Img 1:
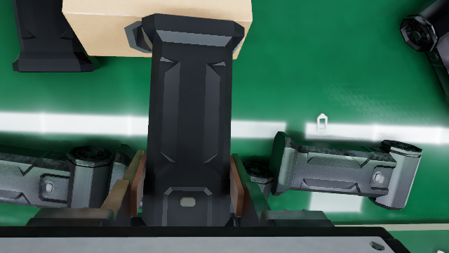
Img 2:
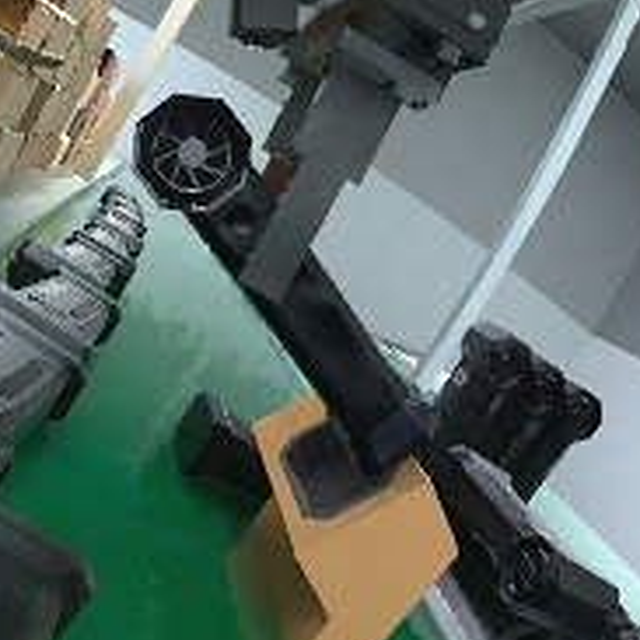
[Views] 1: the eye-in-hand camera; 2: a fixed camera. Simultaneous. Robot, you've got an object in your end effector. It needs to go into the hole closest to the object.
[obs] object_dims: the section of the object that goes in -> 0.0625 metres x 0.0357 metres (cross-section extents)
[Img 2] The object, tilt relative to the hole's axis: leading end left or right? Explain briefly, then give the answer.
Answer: Leading end at (385, 428)
50 mm back along its center line: (321, 333)
If it were straight, that would be at (336, 326)
The difference has a component of 17.0 px left
At about 2.58 px/mm, that's 17.0 / 2.58 = 6.6 mm
Its tail end leans asin(6.6 / 50) = 8° that way, so its leading end points right
Answer: right
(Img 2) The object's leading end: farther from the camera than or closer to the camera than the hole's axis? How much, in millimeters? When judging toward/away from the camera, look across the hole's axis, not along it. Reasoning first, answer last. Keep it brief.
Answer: Img 2: leading end at (385, 428), hole at (334, 459)
Img 1: leading end at (193, 29), hole at (181, 39)
Let g be the gap along the axis, d the offset away from img 2's camera, and s the offset to the right in img 2
s ≈ 24.6 mm
In img 2 it looks 1.1 mm out along the axis: 0.86 g + 0.51 d - 0.02 s = 1.1
In img 1 it looks 8.1 mm across the axis (right is positive): -1.0 d + 0.08 s = 8.1
Solving: g = 5.5 mm, d = -6.1 mm
Answer: closer, 6.1 mm
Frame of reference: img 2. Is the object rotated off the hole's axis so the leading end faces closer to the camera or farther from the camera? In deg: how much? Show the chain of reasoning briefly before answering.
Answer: If it were straight, the object would be seen about 60° from end-on
It's seen about 62° from end-on
Its tail end leans 62 - 60 = 2° farther from the camera, so its leading end points closer to the camera
Answer: closer, 2°
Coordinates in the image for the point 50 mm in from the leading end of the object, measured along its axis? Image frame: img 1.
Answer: (190, 105)
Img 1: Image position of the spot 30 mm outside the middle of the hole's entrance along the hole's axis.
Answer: (181, 78)
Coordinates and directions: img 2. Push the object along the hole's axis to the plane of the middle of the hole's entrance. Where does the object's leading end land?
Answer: (390, 439)
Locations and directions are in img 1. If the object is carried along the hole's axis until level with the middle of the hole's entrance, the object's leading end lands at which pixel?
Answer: (193, 21)
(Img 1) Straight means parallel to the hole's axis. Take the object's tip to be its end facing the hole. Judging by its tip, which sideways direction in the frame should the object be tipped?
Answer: Left
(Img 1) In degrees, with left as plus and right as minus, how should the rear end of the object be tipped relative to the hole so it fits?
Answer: -3°
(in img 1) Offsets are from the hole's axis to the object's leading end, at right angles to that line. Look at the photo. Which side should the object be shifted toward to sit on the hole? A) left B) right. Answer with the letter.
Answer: A
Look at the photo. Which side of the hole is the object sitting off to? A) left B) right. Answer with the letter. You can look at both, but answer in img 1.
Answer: B
